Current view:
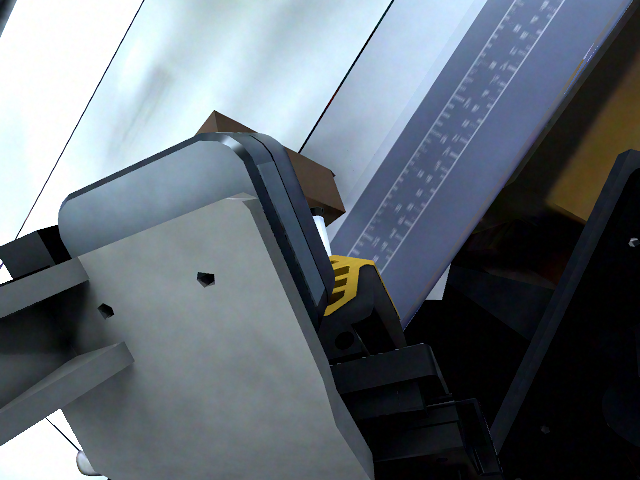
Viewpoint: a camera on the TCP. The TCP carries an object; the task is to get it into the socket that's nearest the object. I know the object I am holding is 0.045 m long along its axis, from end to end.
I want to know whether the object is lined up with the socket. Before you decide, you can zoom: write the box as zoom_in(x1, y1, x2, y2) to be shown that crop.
zoom_in(270, 170, 370, 270)
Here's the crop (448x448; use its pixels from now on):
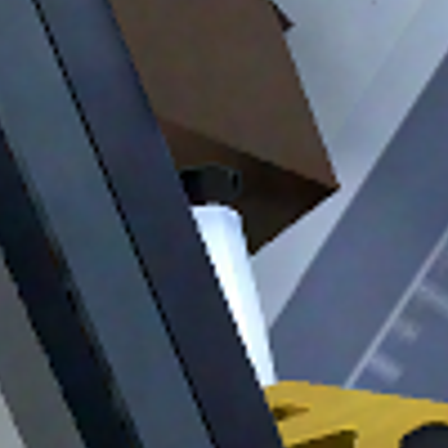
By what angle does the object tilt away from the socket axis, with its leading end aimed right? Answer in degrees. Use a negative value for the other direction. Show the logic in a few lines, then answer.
Leading end at (204, 224)
10 mm back along its center line: (217, 296)
If it were straight, that would be at (227, 294)
The difference has a component of 9.6 px left
At about 8.74 px/mm, that's 9.6 / 8.74 = 1.1 mm
Its rear end leans asin(1.1 / 10) = 6° that way, so its leading end points right
Answer: 6
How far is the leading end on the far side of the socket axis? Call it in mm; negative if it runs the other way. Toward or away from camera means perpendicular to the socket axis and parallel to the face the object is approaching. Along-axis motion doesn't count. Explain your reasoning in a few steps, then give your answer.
Leading end at (204, 224), socket at (194, 193)
Gap along the axis ≈ 7.4 mm
Pushed straight in, it lands at (189, 173)
Its miss has a component of 20.4 px toward the camera
Scale that way ≈ 4.6 px/mm
Offset = 20.4 / 4.6 = 4.4 mm
Answer: -4.4
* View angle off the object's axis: 57°
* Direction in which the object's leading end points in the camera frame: [-0.15, -0.86, 0.49]
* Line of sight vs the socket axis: 57°
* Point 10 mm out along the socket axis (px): (215, 260)
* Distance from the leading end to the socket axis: 4.4 mm
